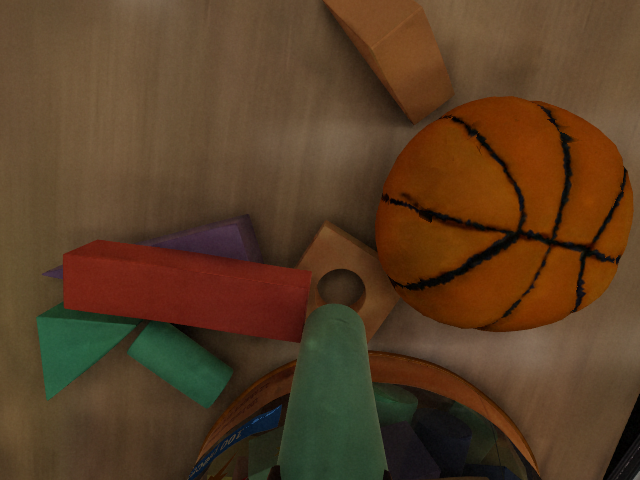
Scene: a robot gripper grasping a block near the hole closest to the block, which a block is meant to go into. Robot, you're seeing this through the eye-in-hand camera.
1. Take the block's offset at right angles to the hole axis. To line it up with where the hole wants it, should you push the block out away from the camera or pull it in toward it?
Pull in

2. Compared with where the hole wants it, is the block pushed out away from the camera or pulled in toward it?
Pushed out

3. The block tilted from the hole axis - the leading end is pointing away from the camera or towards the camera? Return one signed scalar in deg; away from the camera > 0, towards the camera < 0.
+1.1

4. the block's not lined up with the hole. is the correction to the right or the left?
to the right

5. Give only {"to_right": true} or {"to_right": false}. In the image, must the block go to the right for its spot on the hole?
{"to_right": true}

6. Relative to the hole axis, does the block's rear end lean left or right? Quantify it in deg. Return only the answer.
right, 1.0°
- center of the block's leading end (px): (334, 331)
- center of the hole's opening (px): (340, 294)
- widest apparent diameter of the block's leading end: 62 px
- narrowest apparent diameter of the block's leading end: 56 px
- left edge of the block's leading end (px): (303, 330)
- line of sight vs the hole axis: 21.5°
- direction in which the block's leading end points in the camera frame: [0.04, -0.22, 0.97]
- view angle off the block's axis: 25.6°
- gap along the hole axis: 56.1 mm
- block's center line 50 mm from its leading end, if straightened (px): (331, 379)
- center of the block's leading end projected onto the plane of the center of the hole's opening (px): (336, 296)
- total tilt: 1.5°
